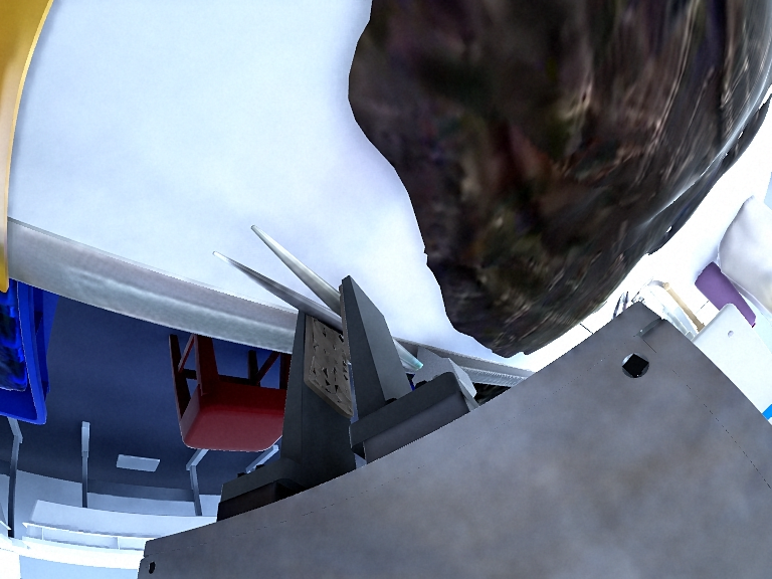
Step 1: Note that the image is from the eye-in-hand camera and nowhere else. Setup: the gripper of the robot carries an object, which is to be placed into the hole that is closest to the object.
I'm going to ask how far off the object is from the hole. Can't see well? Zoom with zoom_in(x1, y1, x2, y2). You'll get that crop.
zoom_in(380, 320, 490, 430)
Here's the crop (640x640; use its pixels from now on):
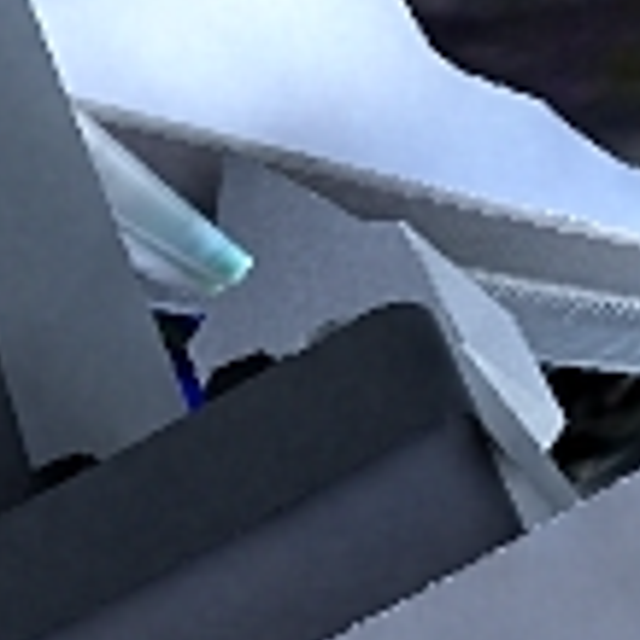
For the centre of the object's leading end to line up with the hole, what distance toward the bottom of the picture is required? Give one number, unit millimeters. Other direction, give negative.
1.1
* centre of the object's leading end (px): (223, 280)
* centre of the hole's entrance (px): (319, 344)
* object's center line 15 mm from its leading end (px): (167, 244)
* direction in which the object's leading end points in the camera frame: [0.45, 0.43, 0.79]
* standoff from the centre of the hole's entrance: 24.3 mm
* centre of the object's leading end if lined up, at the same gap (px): (233, 289)
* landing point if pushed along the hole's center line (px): (309, 337)
